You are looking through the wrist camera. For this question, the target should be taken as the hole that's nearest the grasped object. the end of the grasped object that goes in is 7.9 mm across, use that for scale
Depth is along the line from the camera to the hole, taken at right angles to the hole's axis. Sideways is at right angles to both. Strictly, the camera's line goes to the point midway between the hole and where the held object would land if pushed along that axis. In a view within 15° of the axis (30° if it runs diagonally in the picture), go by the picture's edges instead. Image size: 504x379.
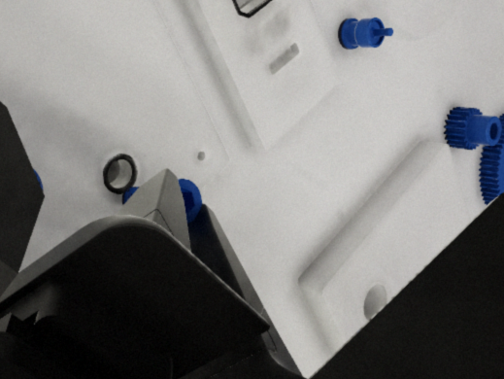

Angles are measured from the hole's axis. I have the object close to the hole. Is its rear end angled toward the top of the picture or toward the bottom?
Top
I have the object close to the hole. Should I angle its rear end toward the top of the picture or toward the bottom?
Bottom
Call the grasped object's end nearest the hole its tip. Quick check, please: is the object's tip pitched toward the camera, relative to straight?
No
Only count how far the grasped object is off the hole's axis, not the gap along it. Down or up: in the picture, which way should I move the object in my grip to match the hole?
up
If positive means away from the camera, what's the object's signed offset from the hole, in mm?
+4.7 mm
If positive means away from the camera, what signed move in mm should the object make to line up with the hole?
-4.7 mm
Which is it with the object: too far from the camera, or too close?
Too far from the camera, 4.7 mm.
